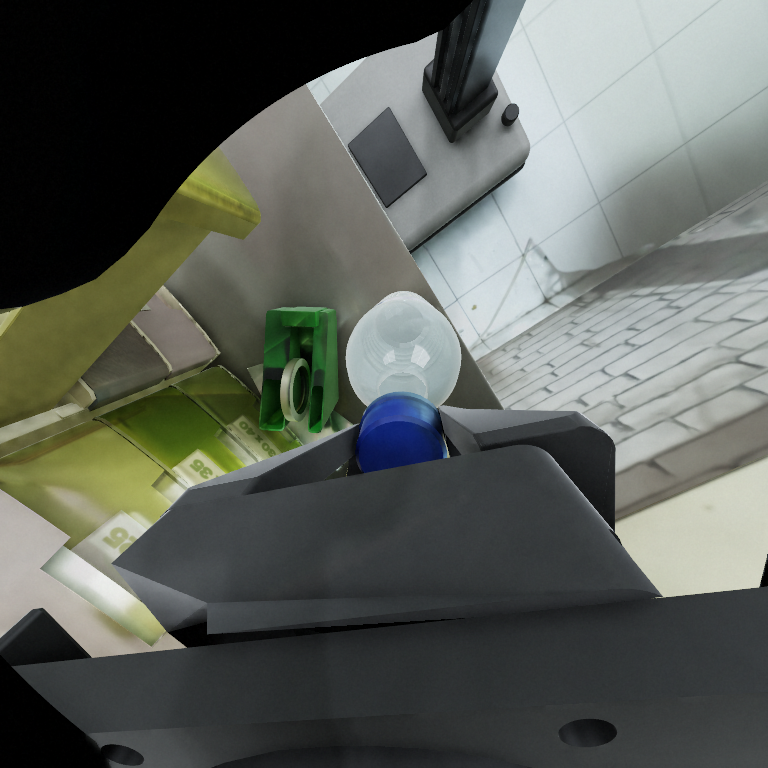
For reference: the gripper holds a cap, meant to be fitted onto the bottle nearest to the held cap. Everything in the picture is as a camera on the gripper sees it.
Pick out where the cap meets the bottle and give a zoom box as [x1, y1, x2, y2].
[330, 350, 500, 520]
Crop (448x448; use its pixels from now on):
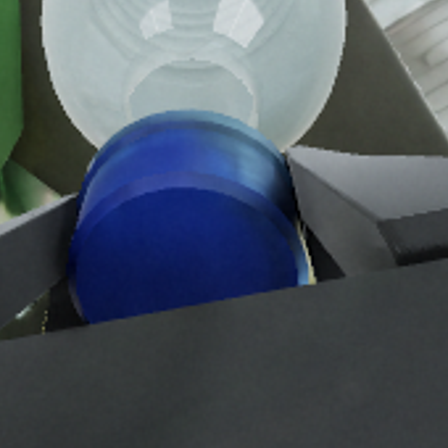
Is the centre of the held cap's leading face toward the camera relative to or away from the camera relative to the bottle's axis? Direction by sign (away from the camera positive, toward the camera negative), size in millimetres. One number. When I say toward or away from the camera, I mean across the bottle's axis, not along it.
3
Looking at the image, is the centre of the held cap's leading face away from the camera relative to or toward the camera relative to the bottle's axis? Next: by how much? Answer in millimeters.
away, 3 mm
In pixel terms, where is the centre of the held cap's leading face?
[189, 210]
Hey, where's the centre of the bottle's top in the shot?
[191, 122]
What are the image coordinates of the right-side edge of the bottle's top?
[258, 123]
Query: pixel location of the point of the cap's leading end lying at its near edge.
[190, 109]
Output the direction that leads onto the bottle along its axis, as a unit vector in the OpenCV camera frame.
[0.06, -0.33, 0.94]
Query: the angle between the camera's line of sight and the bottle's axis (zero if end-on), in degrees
22°
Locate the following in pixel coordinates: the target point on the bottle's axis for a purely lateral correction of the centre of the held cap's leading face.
[190, 193]
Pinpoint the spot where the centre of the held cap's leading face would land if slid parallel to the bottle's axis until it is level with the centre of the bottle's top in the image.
[189, 137]
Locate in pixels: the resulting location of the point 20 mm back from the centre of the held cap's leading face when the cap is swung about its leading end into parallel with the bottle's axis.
[188, 281]
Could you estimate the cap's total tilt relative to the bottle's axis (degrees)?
2°
